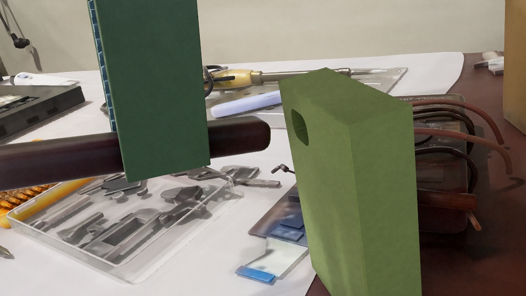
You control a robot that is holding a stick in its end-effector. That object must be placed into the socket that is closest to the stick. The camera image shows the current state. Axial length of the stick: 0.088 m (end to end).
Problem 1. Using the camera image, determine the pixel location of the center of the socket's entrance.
(299, 127)
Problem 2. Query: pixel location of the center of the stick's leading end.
(265, 131)
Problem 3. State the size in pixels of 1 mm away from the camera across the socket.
0.9
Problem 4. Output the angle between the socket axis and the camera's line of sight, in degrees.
73
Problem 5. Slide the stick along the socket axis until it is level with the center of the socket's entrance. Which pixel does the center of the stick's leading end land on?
(297, 121)
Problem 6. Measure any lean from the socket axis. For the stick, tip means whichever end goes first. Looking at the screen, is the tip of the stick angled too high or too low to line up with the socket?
Too low
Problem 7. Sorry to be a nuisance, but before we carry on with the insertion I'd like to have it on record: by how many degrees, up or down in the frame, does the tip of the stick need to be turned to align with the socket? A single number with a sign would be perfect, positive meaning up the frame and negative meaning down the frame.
+8°
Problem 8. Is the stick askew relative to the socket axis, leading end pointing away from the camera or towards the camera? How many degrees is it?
12° away
